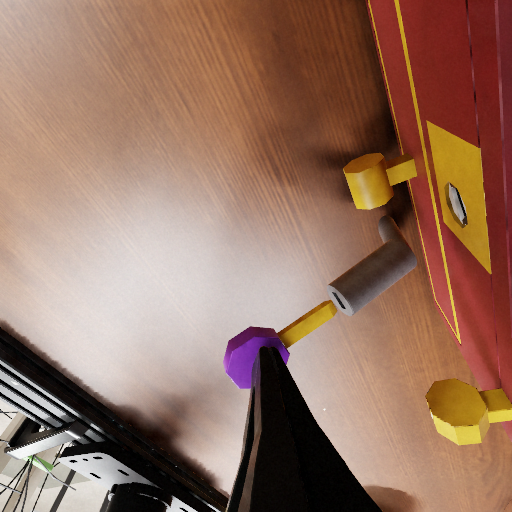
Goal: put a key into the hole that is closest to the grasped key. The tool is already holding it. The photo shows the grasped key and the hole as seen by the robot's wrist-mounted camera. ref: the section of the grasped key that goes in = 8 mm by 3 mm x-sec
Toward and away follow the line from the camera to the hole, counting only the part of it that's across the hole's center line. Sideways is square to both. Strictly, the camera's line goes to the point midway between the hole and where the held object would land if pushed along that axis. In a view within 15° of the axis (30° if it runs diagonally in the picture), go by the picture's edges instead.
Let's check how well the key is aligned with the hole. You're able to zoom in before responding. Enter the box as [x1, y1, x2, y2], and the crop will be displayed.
[260, 260, 370, 370]
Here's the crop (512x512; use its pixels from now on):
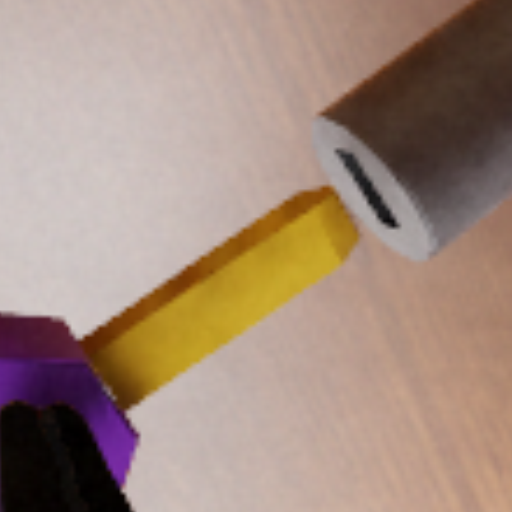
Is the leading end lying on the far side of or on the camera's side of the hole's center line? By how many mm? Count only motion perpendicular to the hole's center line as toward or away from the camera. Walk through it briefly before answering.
Leading end at [346, 211], hole at [367, 189]
Gap along the axis ≈ 4.8 mm
Pushed straight in, it lands at [385, 181]
Its miss has a component of 19.1 px towards the camera
Scale that way ≈ 3.25 px/mm
Offset = 19.1 / 3.25 = 5.9 mm
Answer: 5.9 mm to the camera's side
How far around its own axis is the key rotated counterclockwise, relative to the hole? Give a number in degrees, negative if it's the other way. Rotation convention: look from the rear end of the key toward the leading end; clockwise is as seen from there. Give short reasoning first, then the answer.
Across its leading end, its midline runs from [331, 183] to [360, 237]
Matched to the hole, that would run from [325, 178] to [366, 242]
So it's rolled about 21° clockwise
Answer: -21
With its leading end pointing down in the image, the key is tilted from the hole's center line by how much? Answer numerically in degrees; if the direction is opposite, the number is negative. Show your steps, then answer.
Leading end at [346, 211]
30 mm back along its center line: [78, 392]
If it were straight, that would be at [87, 405]
The difference has a component of 16.0 px up in the image
At about 11.47 px/mm, that's 16.0 / 11.47 = 1.4 mm
Its rear end leans asin(1.4 / 30) = 3° that way, so its leading end points down in the image
Answer: +3
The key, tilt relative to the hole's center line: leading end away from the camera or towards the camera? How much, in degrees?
7° towards
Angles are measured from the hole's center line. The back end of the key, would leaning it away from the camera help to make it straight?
No
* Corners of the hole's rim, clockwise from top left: [333, 149], [352, 152], [402, 230], [383, 225]
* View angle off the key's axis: 80°
